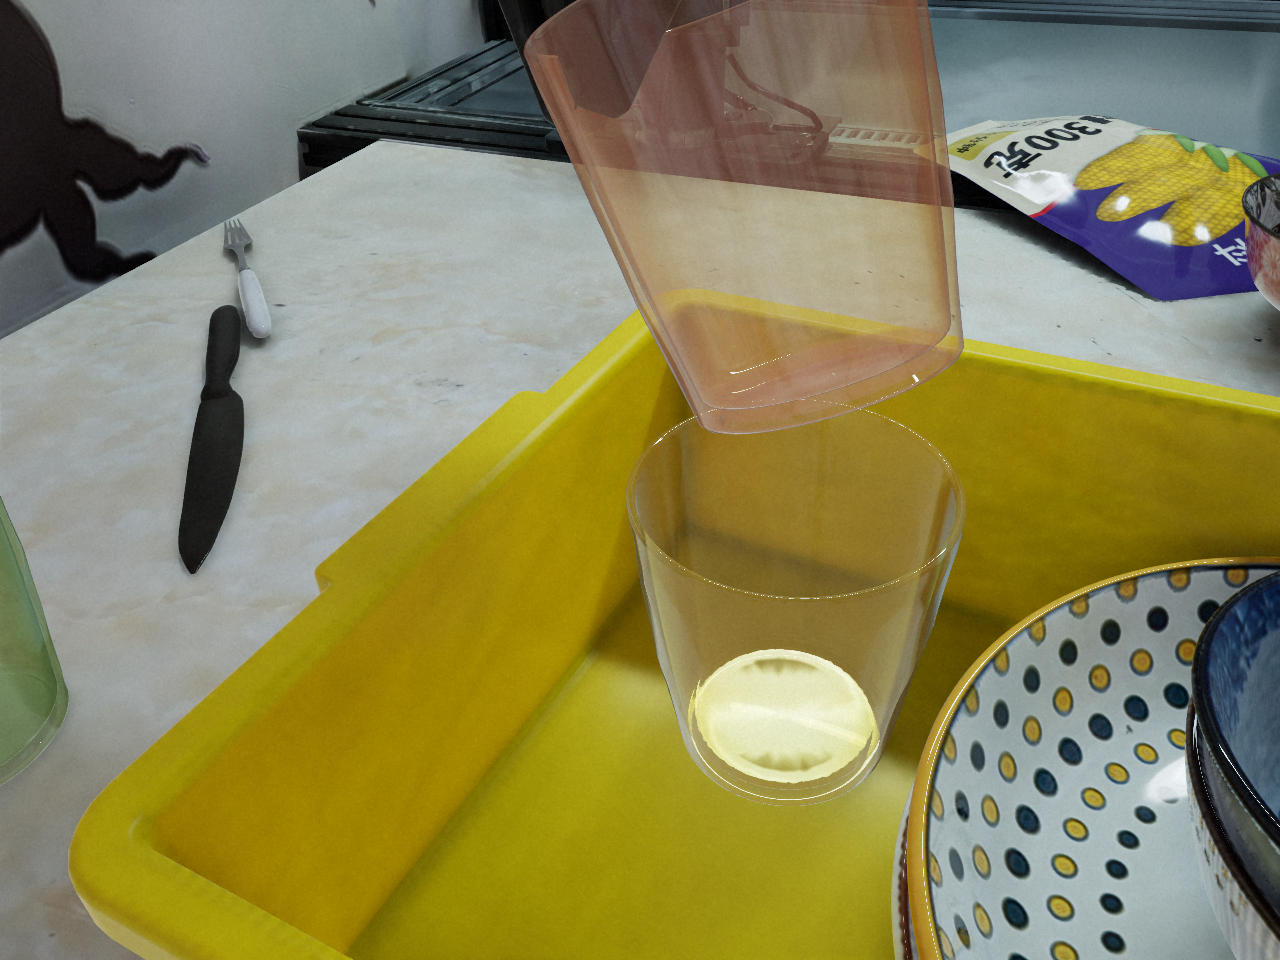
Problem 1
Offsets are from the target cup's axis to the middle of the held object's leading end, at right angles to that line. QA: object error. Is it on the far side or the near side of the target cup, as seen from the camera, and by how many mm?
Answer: Near side, 1.4 mm

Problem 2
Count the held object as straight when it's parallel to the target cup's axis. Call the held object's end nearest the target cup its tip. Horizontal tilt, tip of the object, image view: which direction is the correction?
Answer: Left

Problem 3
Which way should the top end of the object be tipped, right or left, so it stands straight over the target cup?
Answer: It should be tipped right.

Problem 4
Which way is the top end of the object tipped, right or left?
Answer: It's tipped left.

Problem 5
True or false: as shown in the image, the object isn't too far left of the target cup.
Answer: True

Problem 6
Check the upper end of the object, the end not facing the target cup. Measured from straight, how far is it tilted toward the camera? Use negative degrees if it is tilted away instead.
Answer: -19°
